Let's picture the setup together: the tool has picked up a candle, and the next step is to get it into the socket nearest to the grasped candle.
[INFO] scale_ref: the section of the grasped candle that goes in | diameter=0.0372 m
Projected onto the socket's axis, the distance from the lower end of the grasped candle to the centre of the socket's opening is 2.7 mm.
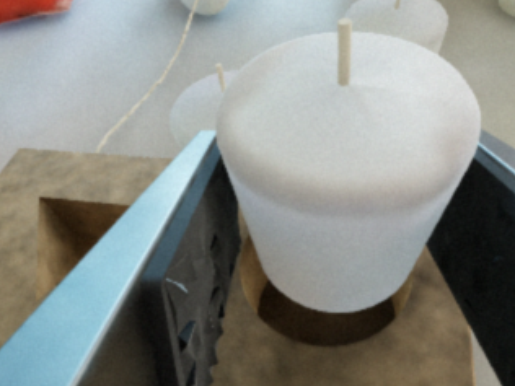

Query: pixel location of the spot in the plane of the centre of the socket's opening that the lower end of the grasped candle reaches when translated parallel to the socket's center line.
(333, 249)
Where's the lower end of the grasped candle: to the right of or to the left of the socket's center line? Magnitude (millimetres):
2.1 mm right
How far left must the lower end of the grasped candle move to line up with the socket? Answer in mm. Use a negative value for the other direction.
2.1
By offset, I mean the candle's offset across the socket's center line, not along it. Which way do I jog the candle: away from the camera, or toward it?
toward
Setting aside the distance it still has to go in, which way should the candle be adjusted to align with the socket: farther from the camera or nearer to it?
Nearer
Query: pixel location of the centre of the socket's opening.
(324, 260)
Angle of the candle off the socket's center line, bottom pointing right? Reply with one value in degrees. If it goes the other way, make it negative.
-1
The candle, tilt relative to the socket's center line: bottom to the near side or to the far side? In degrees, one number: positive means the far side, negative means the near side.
-1
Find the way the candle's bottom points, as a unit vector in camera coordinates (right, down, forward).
[0.08, 0.61, 0.79]
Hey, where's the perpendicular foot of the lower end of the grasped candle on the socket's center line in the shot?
(324, 254)
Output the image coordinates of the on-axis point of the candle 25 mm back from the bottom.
(338, 165)
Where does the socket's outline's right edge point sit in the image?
(413, 262)
